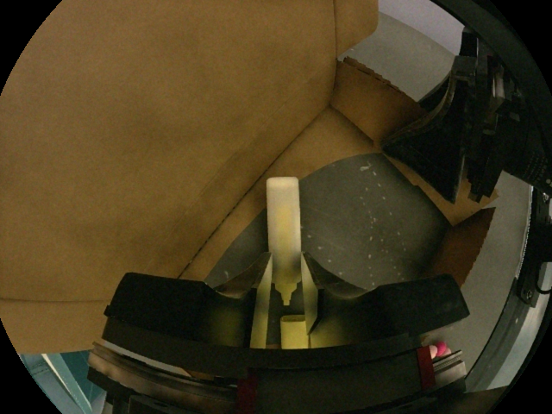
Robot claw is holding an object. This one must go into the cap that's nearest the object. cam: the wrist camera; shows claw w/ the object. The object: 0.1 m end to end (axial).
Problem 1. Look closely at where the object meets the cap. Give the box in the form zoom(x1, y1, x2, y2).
zoom(240, 260, 340, 360)
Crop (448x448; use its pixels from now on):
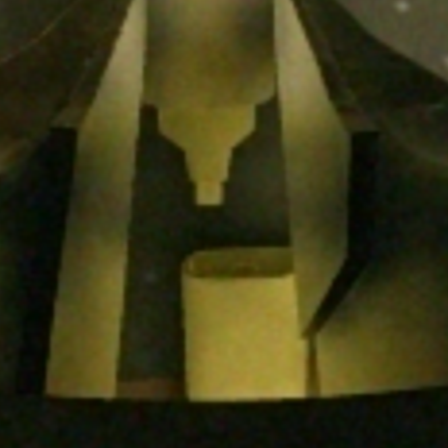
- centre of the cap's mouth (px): [245, 263]
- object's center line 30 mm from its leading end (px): [205, 51]
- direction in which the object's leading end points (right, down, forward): [0.04, 1.00, 0.06]
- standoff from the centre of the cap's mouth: 15.3 mm
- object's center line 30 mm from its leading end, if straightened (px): [203, 43]
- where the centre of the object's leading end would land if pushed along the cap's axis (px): [211, 277]
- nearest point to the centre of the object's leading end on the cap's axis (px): [243, 190]

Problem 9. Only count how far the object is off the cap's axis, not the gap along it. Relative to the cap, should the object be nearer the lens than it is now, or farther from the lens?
Farther

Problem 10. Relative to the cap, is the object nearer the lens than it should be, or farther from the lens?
Nearer

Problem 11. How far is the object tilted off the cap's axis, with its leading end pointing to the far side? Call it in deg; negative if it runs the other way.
11

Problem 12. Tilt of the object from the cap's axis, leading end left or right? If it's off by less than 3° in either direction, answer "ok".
ok

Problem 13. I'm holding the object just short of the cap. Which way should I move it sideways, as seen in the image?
Right.

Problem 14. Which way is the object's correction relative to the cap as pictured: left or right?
Right
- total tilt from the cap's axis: 11°
